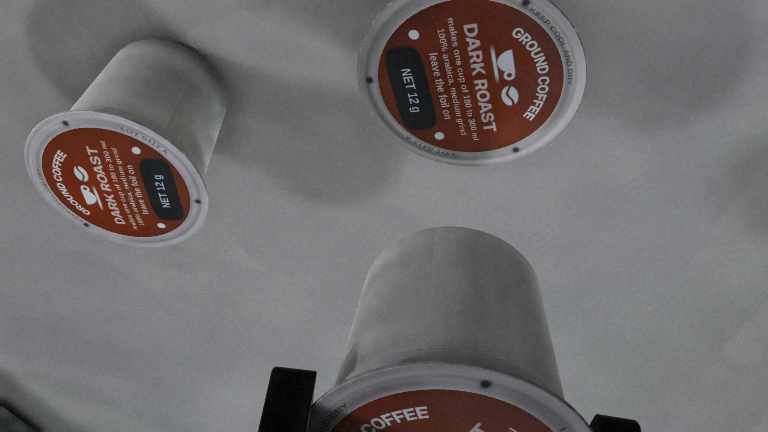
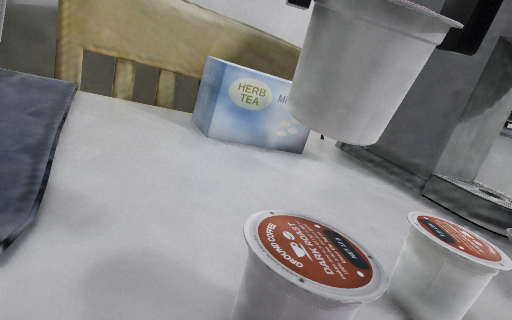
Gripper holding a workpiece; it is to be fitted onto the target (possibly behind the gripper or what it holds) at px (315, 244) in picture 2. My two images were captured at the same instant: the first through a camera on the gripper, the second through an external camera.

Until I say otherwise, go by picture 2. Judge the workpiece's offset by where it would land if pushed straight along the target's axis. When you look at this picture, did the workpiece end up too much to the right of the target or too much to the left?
left
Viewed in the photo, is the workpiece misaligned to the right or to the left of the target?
Left
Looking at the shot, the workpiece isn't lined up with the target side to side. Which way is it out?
Left
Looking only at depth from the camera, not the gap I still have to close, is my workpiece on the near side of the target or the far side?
It's on the far side.
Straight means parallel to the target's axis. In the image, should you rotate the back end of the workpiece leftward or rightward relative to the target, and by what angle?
Leftward, 3°
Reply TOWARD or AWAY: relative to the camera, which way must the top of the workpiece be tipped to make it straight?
AWAY
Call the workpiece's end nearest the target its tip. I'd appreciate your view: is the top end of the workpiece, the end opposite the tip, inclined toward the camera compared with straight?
Yes
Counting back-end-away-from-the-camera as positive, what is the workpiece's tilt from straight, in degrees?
-10 degrees
